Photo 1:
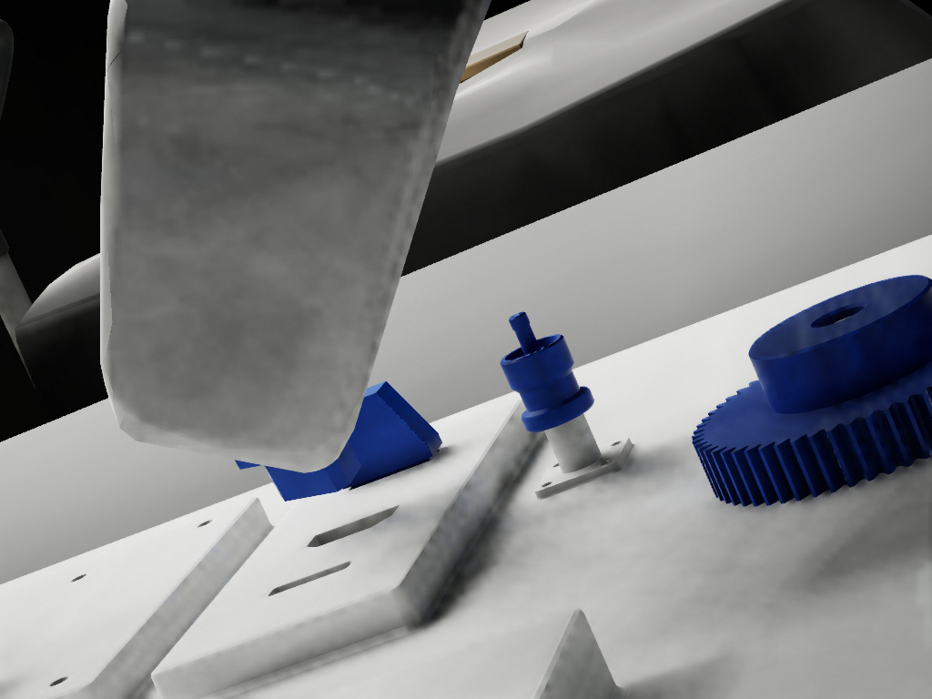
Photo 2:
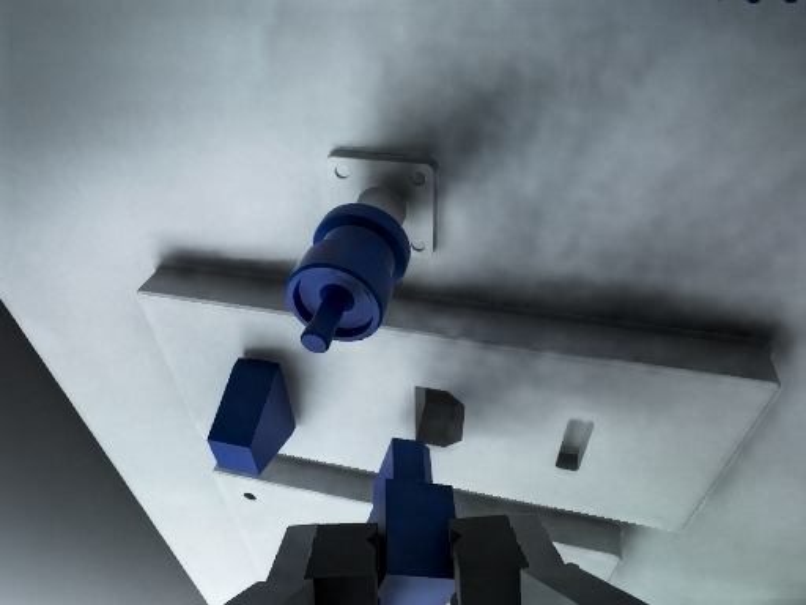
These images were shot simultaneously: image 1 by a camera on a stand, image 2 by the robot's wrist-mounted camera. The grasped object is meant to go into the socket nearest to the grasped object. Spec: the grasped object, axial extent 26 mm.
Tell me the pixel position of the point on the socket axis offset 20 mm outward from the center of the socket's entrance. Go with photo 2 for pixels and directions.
(417,509)

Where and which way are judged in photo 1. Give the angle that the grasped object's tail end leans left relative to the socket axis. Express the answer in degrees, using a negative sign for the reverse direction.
4

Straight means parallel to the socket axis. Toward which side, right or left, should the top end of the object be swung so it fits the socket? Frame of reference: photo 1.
right

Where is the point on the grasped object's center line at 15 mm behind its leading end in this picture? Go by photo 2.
(404,538)

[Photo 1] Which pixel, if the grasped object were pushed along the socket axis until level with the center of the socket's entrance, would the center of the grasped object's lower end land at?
(337,525)

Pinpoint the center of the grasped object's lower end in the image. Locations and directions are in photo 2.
(401,464)

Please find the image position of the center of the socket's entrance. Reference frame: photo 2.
(437,419)

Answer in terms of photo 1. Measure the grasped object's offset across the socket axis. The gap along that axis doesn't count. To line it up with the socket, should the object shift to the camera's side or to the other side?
the camera's side

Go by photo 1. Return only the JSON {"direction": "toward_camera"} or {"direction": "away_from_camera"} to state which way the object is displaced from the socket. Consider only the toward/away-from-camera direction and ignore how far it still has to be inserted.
{"direction": "away_from_camera"}

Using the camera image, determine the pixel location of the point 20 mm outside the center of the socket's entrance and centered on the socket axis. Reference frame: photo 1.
(309,434)

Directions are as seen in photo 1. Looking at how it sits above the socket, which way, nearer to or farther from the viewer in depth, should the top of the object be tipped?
Away from the viewer

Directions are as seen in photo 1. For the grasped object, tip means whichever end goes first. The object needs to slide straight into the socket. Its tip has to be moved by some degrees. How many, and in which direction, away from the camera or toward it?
15 degrees, toward the camera.

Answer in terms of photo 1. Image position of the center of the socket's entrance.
(352,527)

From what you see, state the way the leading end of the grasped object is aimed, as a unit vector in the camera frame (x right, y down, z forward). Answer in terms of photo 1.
[0.42, 0.81, 0.41]

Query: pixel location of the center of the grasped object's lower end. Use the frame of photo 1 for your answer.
(319,484)

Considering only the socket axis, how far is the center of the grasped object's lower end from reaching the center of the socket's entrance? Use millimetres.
9.1 mm

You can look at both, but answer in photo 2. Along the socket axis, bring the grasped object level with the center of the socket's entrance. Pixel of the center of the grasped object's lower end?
(411,428)

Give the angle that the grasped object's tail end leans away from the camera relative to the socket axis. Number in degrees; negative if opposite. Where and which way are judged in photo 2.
-4

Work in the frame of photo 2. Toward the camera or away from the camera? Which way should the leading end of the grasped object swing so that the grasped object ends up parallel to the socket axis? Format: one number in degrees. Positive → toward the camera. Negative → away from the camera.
4
